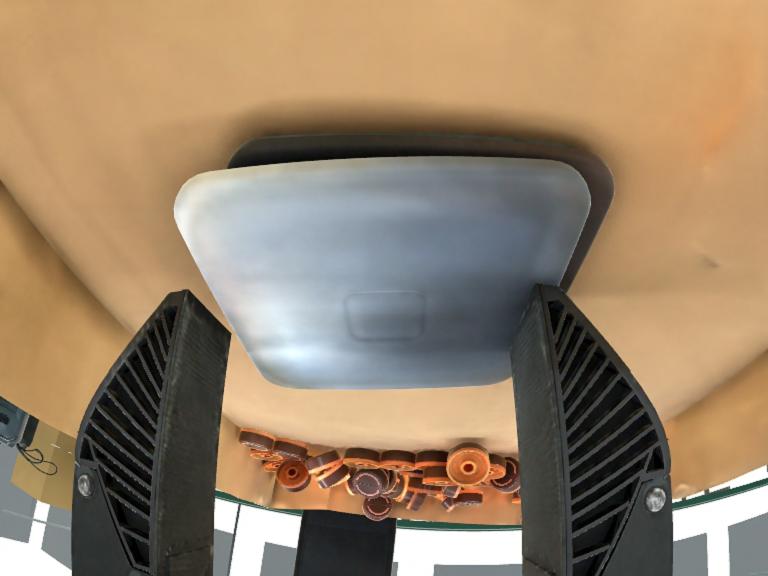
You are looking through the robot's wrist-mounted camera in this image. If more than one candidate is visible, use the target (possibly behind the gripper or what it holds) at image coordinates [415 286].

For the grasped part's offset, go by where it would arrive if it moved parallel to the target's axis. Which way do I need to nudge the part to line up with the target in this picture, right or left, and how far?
Right, 6.4 mm
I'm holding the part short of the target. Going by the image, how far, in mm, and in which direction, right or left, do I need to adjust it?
6.4 mm, right
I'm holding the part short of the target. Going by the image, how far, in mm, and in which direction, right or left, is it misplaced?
6.4 mm, left
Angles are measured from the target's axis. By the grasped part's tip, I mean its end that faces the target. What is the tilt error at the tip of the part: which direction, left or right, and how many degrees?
Left, 5°
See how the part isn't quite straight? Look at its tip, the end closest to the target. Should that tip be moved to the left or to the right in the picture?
Right
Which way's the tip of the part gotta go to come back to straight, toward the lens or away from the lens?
Toward
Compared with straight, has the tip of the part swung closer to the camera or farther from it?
farther
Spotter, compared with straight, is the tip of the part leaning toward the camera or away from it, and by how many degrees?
Away from the camera, 4°
